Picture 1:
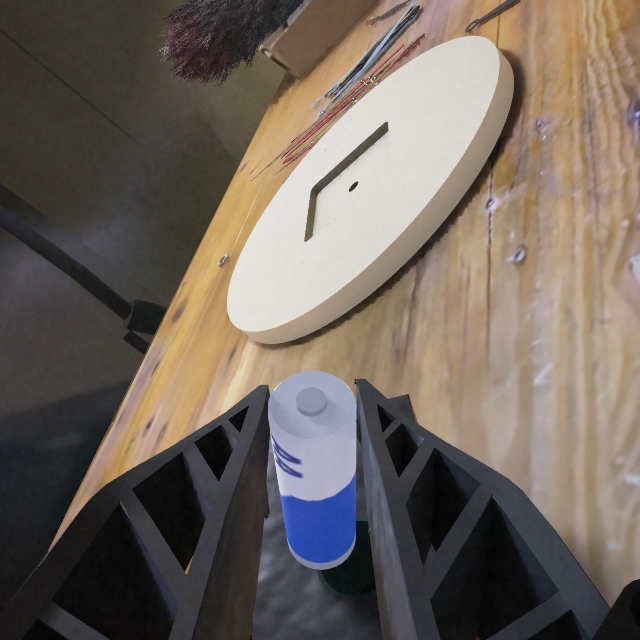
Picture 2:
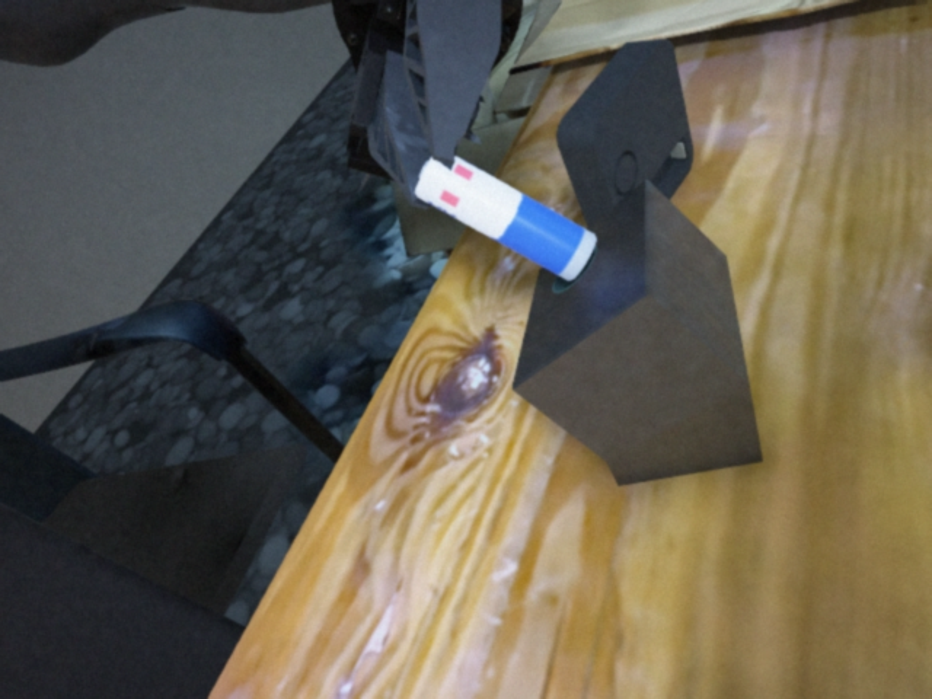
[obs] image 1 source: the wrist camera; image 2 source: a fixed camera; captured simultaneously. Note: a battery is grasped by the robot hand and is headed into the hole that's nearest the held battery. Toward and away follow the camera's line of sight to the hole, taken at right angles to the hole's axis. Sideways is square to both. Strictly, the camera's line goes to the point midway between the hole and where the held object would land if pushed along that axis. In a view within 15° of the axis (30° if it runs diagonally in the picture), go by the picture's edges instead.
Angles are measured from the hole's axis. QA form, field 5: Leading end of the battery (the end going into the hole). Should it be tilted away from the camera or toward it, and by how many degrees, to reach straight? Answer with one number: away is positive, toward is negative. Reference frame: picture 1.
-7.7°
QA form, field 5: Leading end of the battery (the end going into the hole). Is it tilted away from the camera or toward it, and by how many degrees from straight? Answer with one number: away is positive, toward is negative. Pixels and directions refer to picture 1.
7.7°
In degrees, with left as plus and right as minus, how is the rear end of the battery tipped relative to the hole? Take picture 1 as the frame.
-12.2°
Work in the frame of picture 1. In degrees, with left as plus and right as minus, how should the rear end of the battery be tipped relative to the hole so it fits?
+12.2°
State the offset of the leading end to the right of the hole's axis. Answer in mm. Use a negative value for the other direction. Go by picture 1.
-4
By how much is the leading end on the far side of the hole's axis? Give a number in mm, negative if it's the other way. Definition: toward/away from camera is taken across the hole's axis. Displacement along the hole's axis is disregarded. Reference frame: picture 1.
+7
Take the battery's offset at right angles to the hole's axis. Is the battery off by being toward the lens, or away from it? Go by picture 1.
Away from the lens, 7 mm.
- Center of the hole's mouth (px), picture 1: (356, 556)
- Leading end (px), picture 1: (321, 538)
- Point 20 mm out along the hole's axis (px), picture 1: (330, 512)
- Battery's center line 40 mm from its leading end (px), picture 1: (313, 434)
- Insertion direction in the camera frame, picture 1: [0.28, 0.66, 0.70]
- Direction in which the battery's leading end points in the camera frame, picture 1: [0.04, 0.67, 0.74]
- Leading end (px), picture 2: (583, 259)
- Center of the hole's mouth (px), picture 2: (574, 268)
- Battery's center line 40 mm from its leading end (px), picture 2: (455, 187)
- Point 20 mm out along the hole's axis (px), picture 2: (523, 224)
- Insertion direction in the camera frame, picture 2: [0.76, 0.58, 0.28]
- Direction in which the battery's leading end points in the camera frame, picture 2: [0.88, 0.47, 0.09]
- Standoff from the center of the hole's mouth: 2 mm
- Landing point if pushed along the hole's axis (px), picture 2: (589, 264)
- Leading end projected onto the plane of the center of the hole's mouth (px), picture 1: (324, 542)
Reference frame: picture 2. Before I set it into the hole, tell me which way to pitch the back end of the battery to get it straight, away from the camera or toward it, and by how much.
Toward the camera by 8.5°
